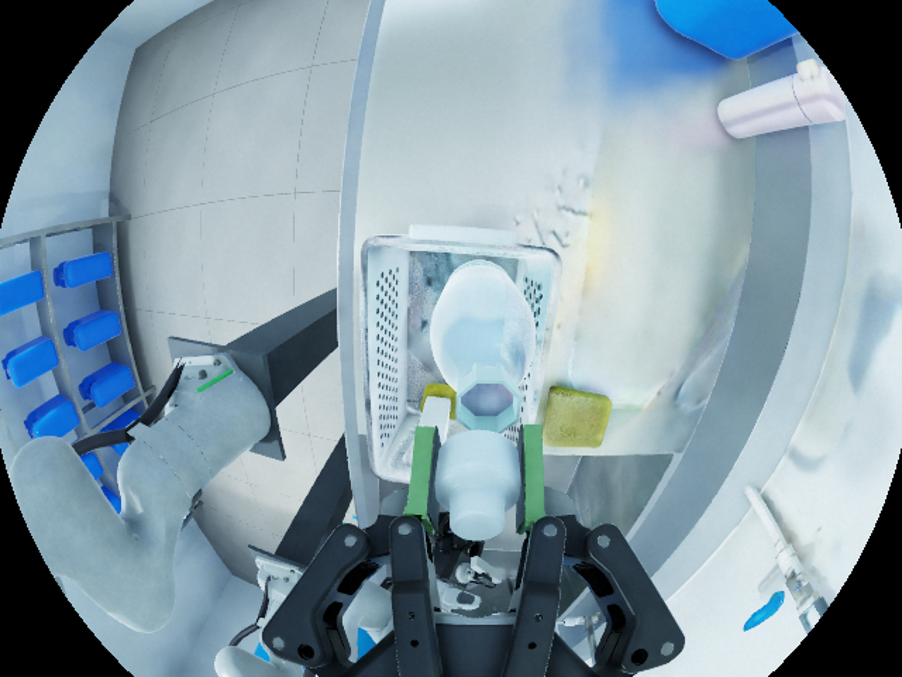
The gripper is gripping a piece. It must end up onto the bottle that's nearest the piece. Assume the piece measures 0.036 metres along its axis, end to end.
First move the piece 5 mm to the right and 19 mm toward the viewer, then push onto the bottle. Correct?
No. Tilt the piece's back end 3° toward the viewer, pivoting on its leading end. Then make that move, and guide it straight on.
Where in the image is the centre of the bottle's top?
[488, 409]
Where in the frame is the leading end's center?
[478, 459]
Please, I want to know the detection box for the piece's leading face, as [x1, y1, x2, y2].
[437, 427, 518, 485]
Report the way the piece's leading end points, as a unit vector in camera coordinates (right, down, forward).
[0.07, -0.38, 0.92]
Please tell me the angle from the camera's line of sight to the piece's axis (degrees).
44°
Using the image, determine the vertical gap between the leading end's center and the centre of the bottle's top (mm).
10 mm
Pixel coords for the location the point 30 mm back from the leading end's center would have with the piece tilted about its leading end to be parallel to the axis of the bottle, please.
[477, 512]
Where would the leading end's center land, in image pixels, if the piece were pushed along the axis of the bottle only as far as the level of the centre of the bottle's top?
[478, 444]
